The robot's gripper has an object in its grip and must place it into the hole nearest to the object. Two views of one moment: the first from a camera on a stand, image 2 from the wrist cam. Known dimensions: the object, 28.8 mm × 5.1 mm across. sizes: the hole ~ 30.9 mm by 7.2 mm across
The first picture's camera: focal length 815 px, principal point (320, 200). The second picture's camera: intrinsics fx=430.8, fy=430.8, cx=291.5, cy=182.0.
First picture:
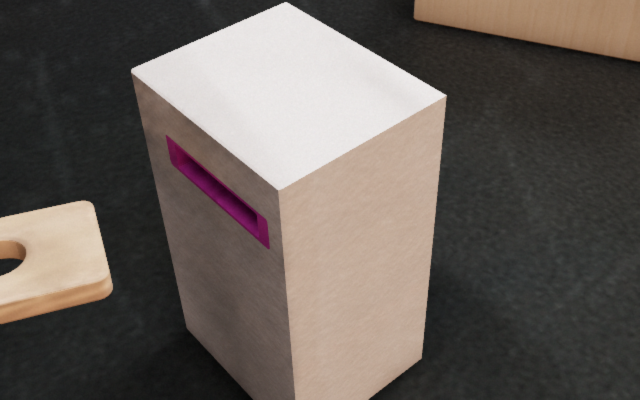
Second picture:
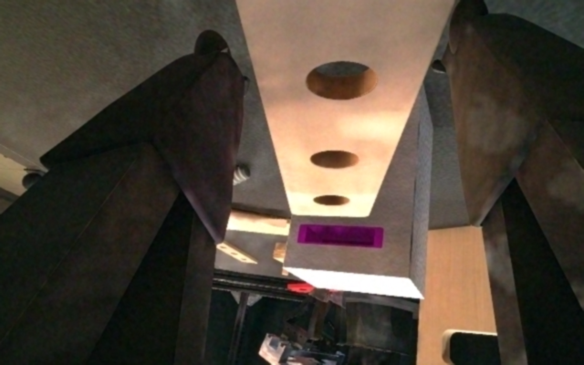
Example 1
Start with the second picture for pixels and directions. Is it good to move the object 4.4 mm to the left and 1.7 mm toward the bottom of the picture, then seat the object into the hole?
Not yet. Swing the object's tail end 19 deg to the left and 7 deg toward the top of the picture, pivoting on its leading end. Turn it 6 deg clockwise, as seen from its tail end. Then make that move, and guide it straight in.
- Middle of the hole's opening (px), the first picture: (215, 189)
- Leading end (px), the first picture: (103, 244)
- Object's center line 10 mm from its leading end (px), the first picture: (54, 255)
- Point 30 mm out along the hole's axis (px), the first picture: (92, 256)
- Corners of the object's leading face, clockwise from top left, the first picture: (91, 198), (112, 275), (116, 295), (95, 217)
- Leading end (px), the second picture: (330, 209)
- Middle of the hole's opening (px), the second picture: (338, 235)
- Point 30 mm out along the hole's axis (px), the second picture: (315, 211)
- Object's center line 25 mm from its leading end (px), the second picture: (331, 189)
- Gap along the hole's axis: 25.8 mm
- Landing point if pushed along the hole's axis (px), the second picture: (348, 230)
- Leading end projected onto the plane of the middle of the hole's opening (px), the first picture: (206, 189)
